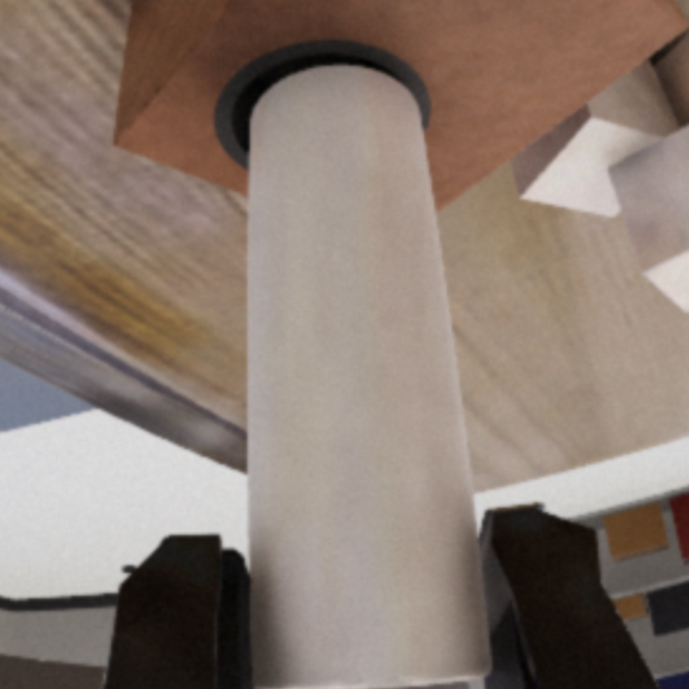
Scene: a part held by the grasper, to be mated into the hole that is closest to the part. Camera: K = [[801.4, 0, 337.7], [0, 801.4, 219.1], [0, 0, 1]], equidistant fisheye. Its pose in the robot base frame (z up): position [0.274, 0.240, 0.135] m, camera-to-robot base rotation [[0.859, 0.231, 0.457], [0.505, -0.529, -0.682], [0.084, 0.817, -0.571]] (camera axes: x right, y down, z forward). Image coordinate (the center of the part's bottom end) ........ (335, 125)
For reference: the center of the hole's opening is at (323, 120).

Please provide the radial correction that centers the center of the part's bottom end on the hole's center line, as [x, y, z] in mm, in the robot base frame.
[-1.4, -1.6, 0.0]
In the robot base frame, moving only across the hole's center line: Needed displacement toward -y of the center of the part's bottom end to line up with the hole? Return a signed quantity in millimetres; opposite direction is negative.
1.6
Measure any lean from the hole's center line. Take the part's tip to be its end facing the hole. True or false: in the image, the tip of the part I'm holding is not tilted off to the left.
True
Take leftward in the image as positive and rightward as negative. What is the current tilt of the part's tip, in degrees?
-2°
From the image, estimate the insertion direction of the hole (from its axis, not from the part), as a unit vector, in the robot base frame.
[0.00, 0.00, -1.00]
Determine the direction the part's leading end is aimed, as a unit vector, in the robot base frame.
[0.03, 0.01, -1.00]
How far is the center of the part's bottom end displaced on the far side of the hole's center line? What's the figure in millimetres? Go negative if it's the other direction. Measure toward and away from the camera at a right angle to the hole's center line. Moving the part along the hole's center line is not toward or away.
-0.6
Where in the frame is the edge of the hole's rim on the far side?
(329, 176)
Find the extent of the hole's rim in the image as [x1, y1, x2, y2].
[231, 54, 413, 176]
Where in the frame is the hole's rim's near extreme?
(315, 54)
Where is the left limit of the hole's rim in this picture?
(232, 130)
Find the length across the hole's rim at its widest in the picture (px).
182
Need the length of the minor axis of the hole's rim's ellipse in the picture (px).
122
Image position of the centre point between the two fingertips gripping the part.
(363, 548)
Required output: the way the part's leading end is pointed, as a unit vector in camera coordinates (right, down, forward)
[-0.06, -0.82, 0.57]
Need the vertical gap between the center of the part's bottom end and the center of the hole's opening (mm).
1.9
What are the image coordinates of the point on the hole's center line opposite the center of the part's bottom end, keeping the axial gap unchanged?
(323, 128)
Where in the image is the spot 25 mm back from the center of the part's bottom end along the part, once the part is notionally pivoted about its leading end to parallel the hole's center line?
(348, 245)
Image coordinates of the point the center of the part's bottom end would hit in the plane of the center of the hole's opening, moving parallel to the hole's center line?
(334, 117)
